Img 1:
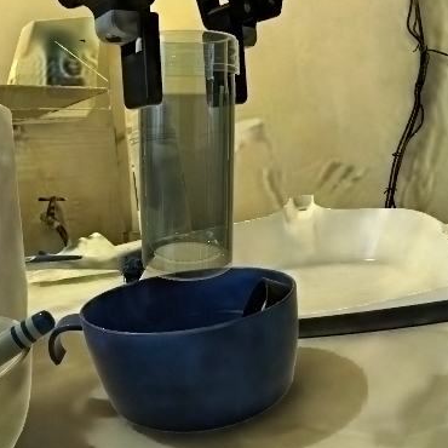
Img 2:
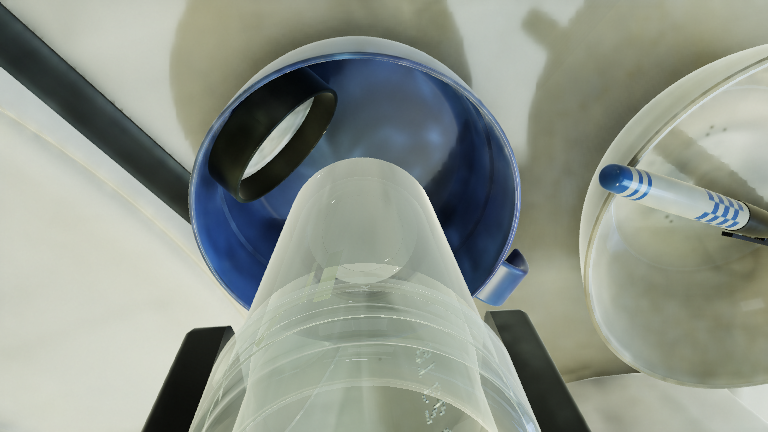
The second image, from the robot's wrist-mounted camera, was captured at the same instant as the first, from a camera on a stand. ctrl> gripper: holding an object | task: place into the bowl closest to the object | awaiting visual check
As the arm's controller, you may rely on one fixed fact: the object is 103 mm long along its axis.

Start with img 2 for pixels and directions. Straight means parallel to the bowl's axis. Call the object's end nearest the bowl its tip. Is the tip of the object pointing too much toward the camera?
No

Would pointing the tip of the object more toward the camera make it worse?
No

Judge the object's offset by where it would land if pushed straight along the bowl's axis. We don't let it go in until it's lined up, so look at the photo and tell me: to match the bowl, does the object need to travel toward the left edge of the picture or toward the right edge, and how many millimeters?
Toward the left edge, 1 mm

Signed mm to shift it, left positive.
1 mm

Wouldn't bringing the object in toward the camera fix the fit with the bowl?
No

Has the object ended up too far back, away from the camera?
No

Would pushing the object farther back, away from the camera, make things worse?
No
